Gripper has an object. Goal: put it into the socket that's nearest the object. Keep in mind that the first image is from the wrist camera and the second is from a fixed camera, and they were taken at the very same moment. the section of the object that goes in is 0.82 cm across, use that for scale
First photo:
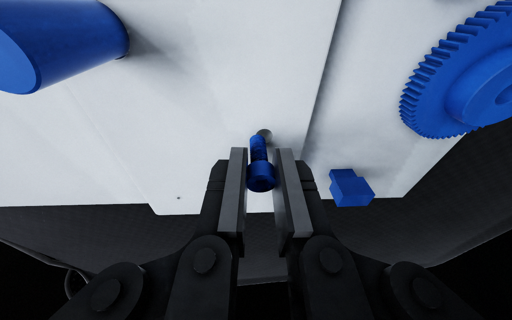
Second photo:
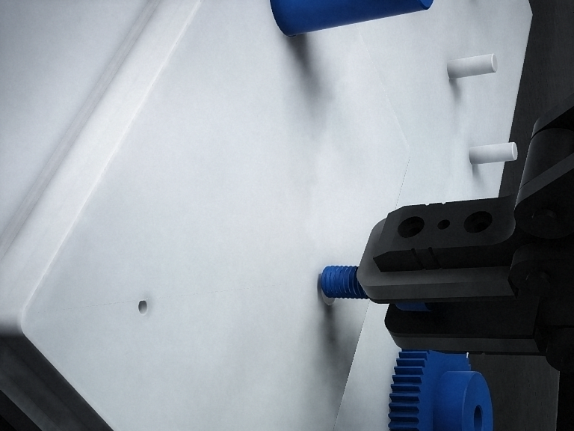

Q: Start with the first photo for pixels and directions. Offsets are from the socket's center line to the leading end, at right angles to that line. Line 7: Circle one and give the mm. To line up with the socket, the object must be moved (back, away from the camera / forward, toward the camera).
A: Forward, toward the camera, 0.7 mm
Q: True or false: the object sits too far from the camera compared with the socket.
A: True
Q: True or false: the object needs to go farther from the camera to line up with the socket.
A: False
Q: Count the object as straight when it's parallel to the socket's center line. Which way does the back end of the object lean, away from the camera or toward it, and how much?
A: Away from the camera, 5 degrees.
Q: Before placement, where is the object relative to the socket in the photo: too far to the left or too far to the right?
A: It's too far to the left.
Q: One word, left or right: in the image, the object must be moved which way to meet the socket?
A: right
